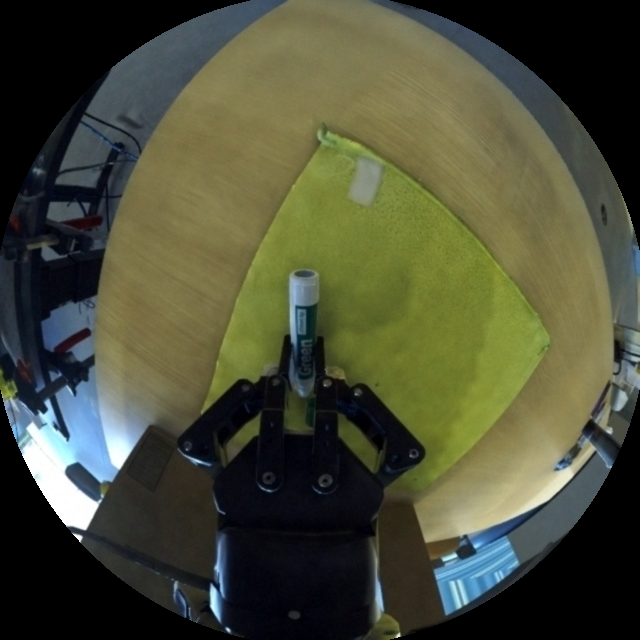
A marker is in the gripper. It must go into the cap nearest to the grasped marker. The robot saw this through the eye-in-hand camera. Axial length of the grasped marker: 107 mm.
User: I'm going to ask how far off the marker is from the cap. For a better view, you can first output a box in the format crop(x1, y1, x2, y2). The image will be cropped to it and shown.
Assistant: crop(260, 350, 360, 450)
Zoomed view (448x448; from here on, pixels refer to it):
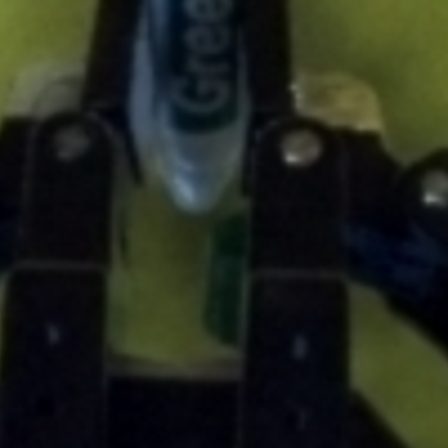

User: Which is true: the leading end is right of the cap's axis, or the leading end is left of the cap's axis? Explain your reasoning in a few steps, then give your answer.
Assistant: Leading end at (196, 196), cap at (248, 236)
Gap along the axis ≈ 8.7 mm
Pushed straight in, it lands at (196, 230)
Its miss has a component of 52.1 px left
Scale that way ≈ 5.09 px/mm
Offset = 52.1 / 5.09 = 10.2 mm
Answer: Left

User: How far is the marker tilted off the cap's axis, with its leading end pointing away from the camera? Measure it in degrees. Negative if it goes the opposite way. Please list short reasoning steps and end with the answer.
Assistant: If it were straight, the marker would be seen about 52° from end-on
It's seen about 39° from end-on
Its tail end leans 52 - 39 = 13° towards the camera, so its leading end points away from the camera
Answer: 13

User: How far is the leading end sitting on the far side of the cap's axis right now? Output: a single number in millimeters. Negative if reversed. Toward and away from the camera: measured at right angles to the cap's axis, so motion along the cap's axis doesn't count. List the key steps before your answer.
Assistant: Leading end at (196, 196), cap at (248, 236)
Gap along the axis ≈ 8.7 mm
Pushed straight in, it lands at (196, 230)
Its miss has a component of 5.2 px away from the camera
Scale that way ≈ 3.19 px/mm
Offset = 5.2 / 3.19 = 1.6 mm
Answer: 1.6
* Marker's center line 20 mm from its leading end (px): (196, 126)
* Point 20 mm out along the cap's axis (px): (251, 155)
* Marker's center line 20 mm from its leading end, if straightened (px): (196, 110)
